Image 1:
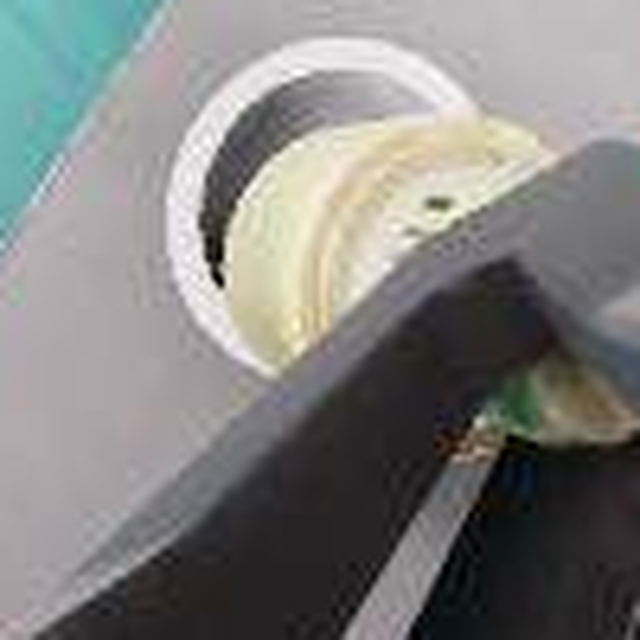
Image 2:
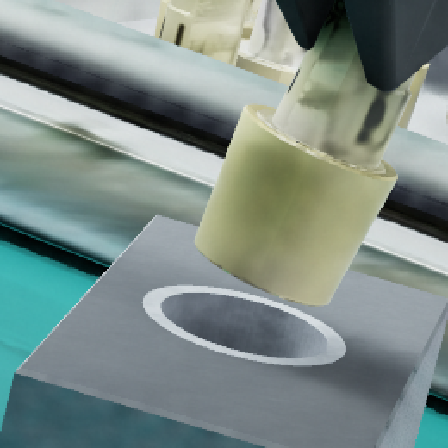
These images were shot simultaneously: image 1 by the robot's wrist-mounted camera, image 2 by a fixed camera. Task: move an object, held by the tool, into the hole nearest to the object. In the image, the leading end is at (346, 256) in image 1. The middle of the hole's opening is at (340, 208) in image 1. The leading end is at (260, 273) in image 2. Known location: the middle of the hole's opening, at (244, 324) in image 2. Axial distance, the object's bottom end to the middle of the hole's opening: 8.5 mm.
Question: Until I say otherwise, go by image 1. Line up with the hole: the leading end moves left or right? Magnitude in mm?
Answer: right, 0.9 mm

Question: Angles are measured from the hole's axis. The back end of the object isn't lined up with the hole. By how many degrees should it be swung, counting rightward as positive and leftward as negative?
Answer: -11°

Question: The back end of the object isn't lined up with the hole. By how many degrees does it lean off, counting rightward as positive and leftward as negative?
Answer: +11°

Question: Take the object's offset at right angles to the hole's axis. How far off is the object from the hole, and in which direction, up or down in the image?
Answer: 3.1 mm down
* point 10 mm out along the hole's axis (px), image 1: (362, 216)
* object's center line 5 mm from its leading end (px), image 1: (371, 262)
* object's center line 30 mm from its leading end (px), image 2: (354, 68)
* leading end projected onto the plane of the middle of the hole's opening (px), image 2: (245, 332)
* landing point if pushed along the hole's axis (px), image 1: (328, 247)
